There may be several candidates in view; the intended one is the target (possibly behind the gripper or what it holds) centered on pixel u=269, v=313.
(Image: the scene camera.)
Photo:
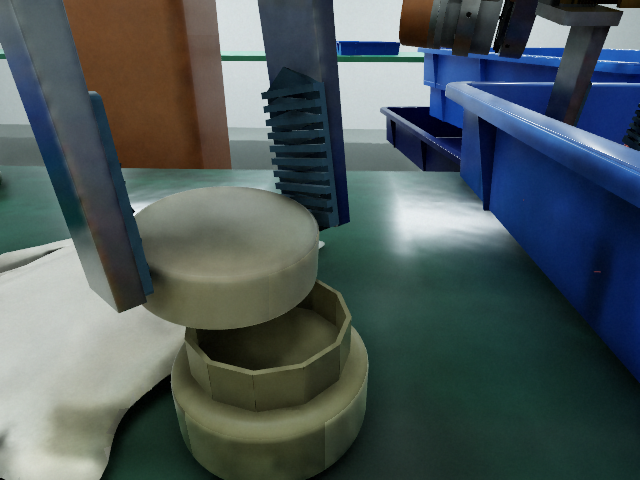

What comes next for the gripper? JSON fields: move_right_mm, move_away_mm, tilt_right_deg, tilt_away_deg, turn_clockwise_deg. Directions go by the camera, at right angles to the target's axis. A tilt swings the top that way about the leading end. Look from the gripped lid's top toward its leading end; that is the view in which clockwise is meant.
{"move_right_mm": 10.4, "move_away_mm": -12.2, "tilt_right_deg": -3, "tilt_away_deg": 5, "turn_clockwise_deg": 0}
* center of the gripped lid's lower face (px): [228, 269]
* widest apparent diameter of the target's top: 166 px
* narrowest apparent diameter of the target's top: 100 px
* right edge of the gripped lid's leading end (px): [315, 264]
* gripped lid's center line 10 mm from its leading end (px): [226, 239]
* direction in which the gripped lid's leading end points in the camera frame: [-0.07, 0.86, 0.51]
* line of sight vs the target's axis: 54 deg
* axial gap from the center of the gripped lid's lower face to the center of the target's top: 8.7 mm
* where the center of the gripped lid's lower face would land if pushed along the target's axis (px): [230, 293]
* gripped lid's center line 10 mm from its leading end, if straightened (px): [224, 238]
